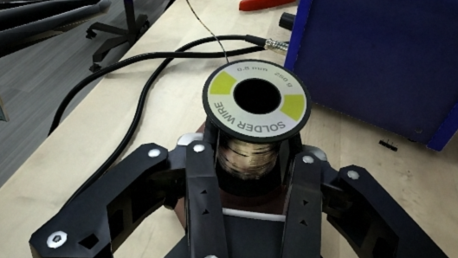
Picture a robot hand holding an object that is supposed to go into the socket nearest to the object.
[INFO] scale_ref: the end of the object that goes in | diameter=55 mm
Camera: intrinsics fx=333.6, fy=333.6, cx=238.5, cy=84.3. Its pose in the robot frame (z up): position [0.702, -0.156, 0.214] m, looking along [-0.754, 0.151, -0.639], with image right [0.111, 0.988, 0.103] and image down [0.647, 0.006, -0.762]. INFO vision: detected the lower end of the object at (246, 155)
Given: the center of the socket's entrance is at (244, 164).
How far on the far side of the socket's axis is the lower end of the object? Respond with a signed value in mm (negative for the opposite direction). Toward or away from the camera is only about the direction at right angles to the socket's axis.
+3.5
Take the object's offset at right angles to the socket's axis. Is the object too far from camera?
Yes
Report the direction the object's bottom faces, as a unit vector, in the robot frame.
[-0.10, 0.03, -0.99]
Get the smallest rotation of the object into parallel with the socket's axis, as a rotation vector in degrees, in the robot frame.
[-2, -6, 0]
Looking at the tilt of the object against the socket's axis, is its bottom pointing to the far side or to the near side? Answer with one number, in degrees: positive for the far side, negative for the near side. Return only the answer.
+6
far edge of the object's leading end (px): (252, 120)
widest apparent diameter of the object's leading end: 89 px
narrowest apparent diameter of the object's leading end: 77 px
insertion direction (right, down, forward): [-0.10, 0.76, 0.64]
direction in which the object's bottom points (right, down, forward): [-0.09, 0.69, 0.72]
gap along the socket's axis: 4.8 mm
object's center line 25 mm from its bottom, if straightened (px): (251, 127)
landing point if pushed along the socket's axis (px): (245, 159)
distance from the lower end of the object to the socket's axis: 3.5 mm
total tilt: 6°
